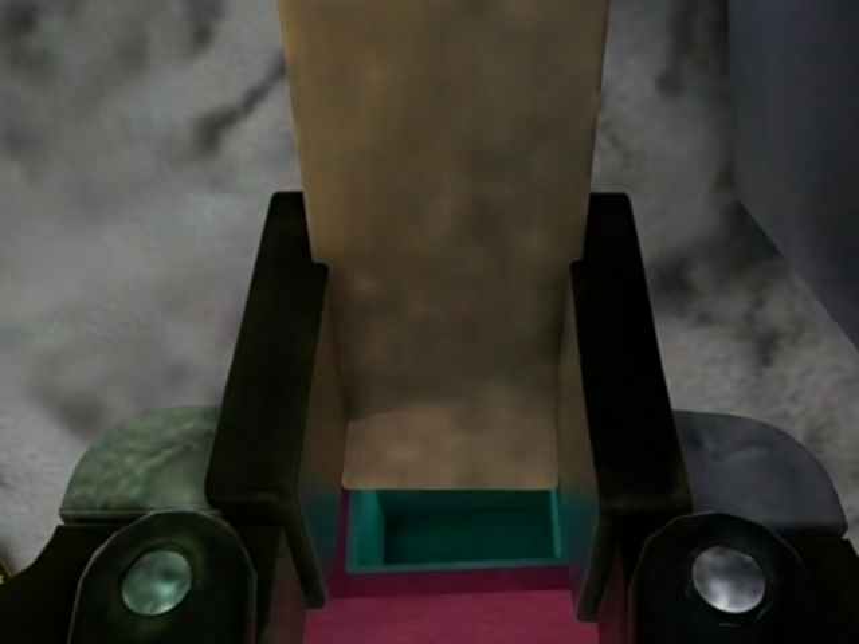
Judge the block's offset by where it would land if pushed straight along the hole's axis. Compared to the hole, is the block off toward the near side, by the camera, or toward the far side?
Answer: Toward the near side, 2.5 mm.
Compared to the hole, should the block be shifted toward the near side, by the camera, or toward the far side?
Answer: Toward the far side, 2.5 mm.
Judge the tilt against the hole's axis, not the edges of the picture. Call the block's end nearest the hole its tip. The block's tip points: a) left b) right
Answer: a
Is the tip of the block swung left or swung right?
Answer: It's swung left.
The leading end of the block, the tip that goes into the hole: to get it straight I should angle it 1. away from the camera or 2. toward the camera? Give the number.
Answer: 1
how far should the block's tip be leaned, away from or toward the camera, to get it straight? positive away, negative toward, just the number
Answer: +11°
